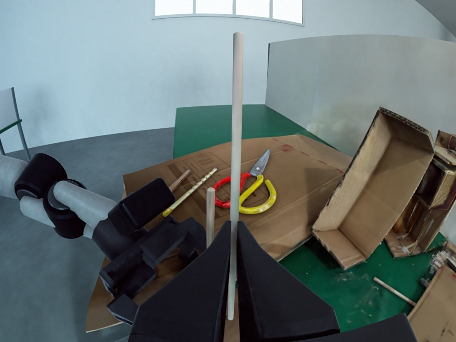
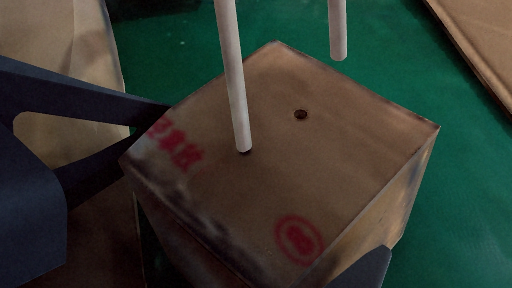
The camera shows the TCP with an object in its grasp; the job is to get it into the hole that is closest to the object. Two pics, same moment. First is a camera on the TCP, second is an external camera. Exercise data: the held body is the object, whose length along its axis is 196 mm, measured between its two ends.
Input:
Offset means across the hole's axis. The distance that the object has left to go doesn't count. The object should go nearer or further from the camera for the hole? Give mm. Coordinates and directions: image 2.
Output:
Nearer, 2.4 mm.
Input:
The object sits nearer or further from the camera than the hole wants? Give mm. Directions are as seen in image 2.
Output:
Further, 2.4 mm.
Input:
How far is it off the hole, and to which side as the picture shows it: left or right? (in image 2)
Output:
10.0 mm to the right
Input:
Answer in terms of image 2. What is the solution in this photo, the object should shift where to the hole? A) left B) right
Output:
A
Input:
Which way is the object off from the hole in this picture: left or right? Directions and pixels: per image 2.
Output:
right
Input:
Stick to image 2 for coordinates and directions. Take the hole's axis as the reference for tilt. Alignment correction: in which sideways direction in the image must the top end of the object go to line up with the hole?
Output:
Right
